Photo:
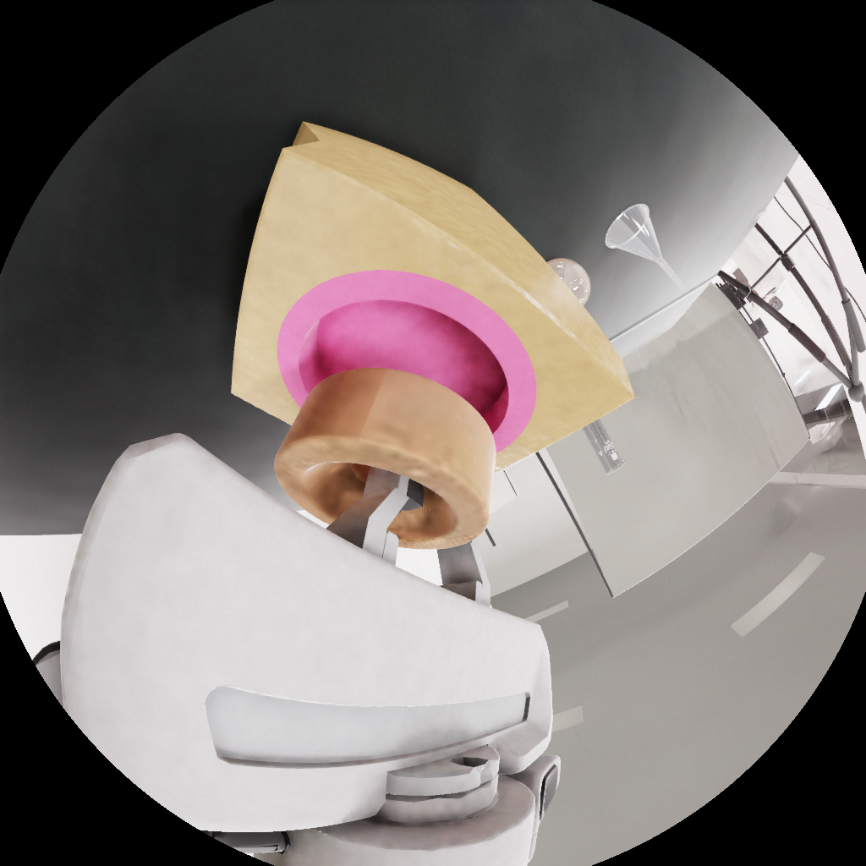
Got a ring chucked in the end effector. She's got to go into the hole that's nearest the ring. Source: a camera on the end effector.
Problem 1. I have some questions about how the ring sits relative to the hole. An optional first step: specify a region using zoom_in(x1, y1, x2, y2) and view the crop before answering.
zoom_in(100, 140, 540, 580)
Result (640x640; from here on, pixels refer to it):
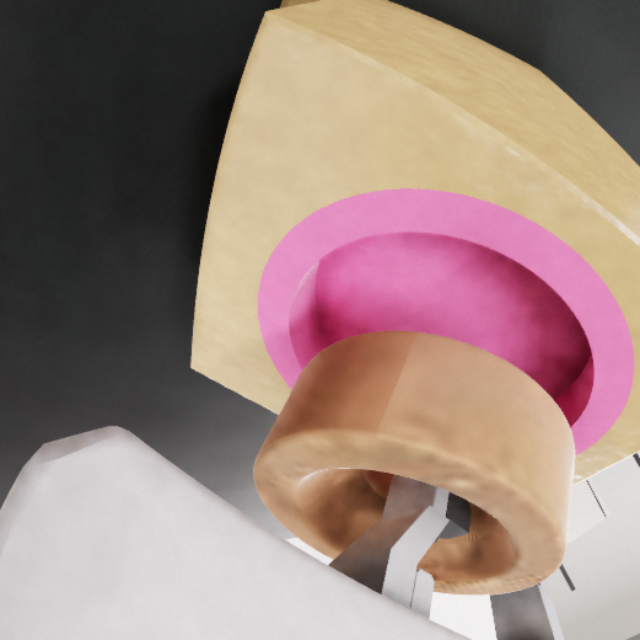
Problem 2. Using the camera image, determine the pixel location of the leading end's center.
[430, 441]
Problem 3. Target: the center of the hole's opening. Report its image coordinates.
[433, 371]
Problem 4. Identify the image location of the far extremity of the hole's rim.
[411, 449]
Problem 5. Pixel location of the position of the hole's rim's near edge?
[473, 242]
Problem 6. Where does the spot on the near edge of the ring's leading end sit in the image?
[465, 338]
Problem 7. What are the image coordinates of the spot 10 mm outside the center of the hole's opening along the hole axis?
[424, 399]
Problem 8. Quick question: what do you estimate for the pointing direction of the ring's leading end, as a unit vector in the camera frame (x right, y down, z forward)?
[0.17, -0.76, 0.63]
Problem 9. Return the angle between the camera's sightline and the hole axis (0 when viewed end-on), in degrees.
49.2 degrees
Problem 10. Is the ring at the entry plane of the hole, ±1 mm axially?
no
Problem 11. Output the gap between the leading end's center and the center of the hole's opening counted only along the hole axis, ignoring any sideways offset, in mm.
13 mm
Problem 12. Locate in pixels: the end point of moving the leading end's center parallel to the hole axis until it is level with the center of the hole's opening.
[440, 406]
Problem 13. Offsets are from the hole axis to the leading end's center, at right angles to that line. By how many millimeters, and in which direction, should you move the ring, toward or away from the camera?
14 mm toward the camera
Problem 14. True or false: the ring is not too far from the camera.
False
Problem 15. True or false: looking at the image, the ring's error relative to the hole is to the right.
True
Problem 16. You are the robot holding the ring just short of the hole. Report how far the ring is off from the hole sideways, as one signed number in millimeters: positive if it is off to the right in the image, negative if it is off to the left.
+5 mm
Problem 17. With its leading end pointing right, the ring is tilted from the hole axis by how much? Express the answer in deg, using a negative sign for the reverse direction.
+0.6
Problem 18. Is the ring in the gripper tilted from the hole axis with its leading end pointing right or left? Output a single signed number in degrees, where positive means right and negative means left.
+0.6
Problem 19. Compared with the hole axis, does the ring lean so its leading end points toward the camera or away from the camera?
away
